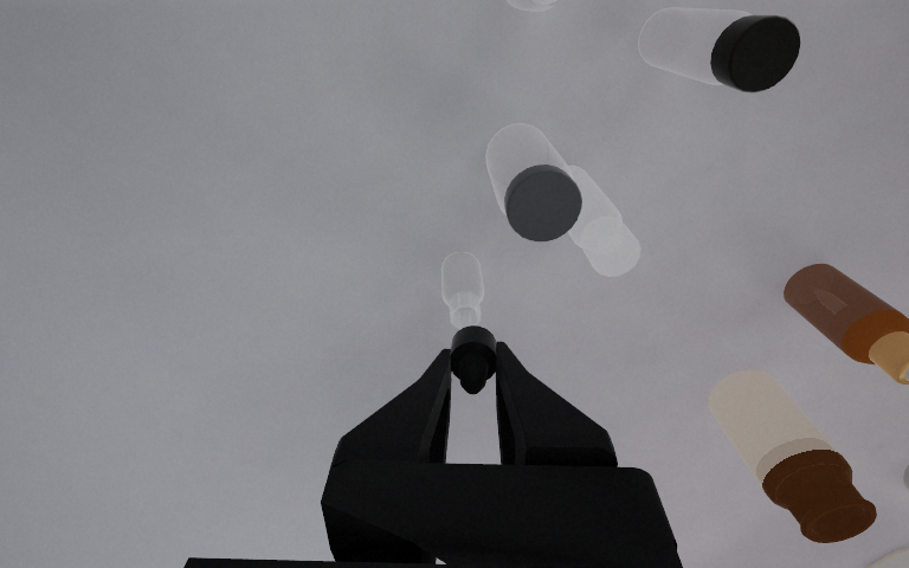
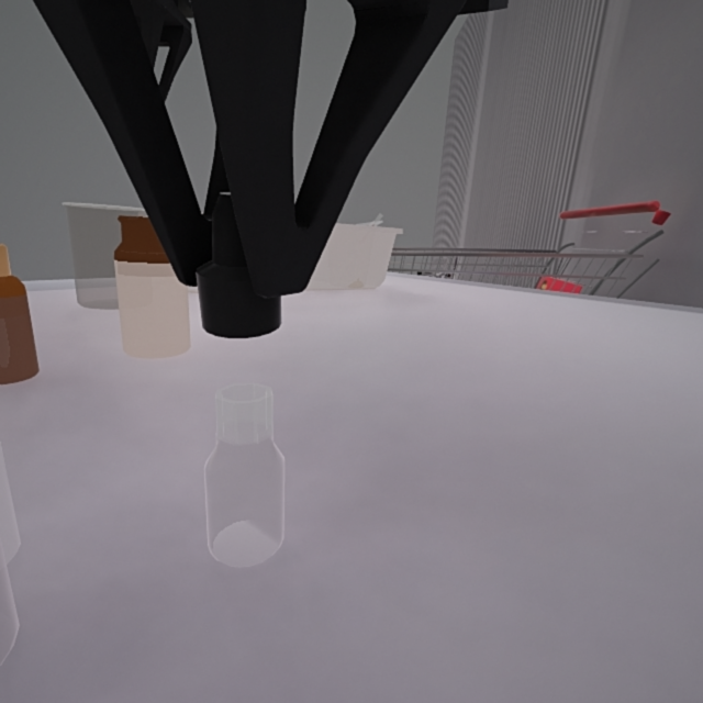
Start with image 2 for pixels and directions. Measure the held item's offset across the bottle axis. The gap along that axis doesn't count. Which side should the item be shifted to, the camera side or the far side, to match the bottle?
The camera side, 3.5 mm.

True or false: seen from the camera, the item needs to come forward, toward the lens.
True

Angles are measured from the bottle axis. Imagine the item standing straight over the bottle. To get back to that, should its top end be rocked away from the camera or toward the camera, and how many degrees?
Away from the camera, 9 degrees.

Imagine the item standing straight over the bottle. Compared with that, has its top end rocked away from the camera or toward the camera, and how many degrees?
Toward the camera, 9 degrees.

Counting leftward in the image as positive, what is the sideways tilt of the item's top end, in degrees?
3°

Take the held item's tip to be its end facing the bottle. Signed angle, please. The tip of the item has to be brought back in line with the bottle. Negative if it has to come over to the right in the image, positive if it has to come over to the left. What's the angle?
3°

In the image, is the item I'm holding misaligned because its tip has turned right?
Yes
